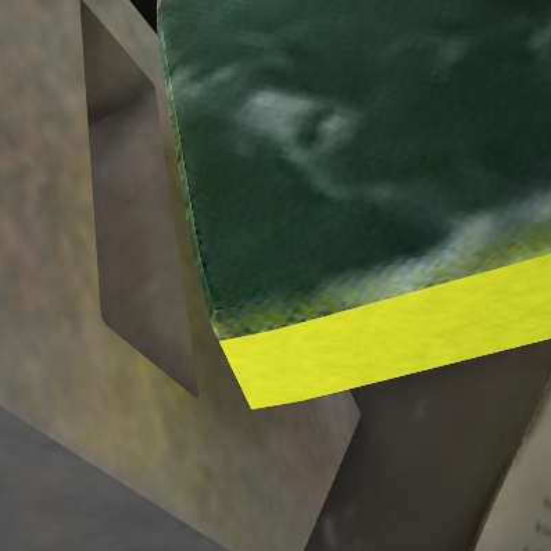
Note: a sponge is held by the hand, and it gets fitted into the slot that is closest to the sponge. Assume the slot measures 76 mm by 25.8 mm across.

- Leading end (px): (193, 186)
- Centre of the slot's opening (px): (133, 180)
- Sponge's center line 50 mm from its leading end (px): (515, 84)
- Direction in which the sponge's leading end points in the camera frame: [-0.93, 0.27, 0.25]
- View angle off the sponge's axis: 83°
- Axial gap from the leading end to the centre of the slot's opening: 9.8 mm
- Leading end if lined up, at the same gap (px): (182, 152)
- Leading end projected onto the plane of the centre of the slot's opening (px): (143, 213)
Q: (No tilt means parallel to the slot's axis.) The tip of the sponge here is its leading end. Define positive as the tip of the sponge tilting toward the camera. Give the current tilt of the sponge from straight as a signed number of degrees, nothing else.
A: 10
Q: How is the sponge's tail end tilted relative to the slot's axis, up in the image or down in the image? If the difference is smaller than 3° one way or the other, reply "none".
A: Down
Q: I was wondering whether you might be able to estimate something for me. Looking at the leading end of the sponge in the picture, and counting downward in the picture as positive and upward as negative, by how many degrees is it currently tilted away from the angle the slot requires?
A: -11°
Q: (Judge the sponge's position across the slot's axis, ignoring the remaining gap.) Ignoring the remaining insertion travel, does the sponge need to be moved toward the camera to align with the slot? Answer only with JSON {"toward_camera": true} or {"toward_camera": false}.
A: {"toward_camera": false}
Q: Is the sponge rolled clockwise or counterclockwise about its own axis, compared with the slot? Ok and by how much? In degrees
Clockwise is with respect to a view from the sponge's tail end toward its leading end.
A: Clockwise, 1°
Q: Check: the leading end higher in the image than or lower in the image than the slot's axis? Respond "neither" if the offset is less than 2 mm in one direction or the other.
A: Lower
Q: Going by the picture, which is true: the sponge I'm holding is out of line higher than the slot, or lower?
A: lower
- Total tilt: 14°
